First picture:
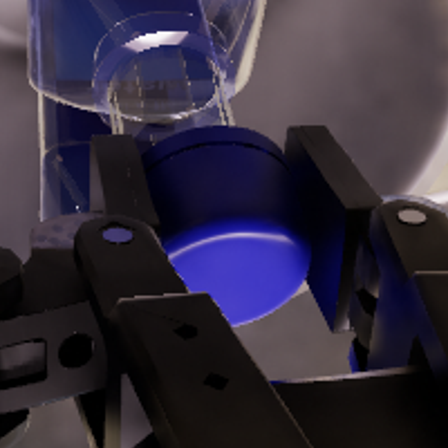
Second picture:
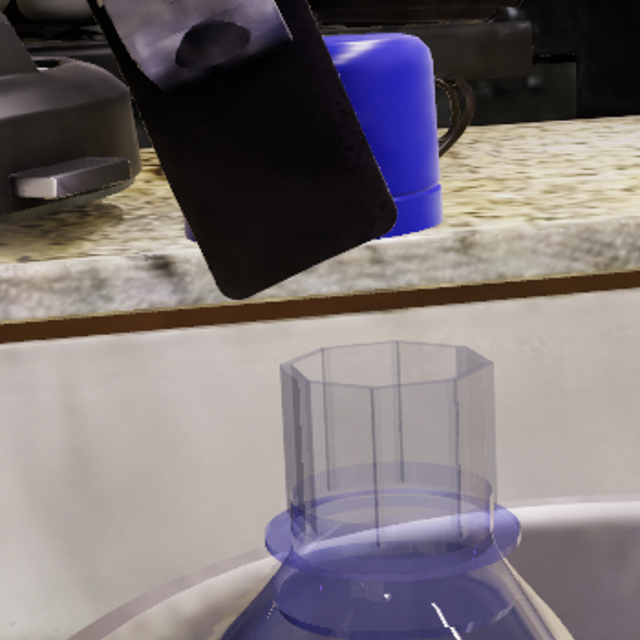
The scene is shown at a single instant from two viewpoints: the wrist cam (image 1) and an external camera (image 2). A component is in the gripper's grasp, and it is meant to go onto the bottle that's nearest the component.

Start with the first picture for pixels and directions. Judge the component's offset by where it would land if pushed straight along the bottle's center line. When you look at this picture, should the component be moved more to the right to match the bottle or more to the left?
left

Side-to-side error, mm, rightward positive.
4.4 mm

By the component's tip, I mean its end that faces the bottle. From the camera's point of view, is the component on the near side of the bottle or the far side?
The near side.
